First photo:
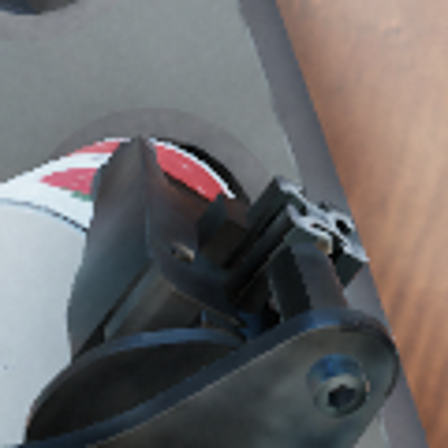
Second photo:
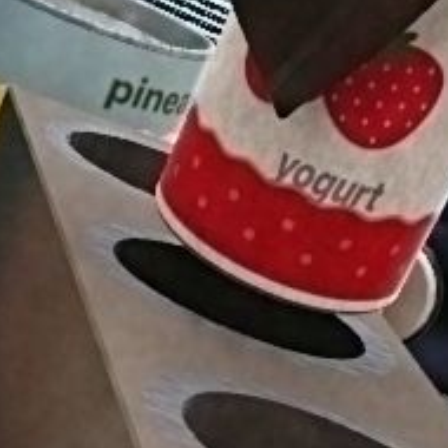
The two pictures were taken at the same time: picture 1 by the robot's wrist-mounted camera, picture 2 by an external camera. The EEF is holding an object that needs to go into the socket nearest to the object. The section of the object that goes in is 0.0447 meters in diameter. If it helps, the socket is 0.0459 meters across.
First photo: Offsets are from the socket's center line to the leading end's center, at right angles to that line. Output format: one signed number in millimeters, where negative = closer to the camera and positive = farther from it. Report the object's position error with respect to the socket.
-2.0
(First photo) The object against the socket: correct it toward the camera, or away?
away
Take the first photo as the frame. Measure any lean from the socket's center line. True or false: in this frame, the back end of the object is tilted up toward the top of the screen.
False
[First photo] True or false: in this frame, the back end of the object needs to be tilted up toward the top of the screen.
True
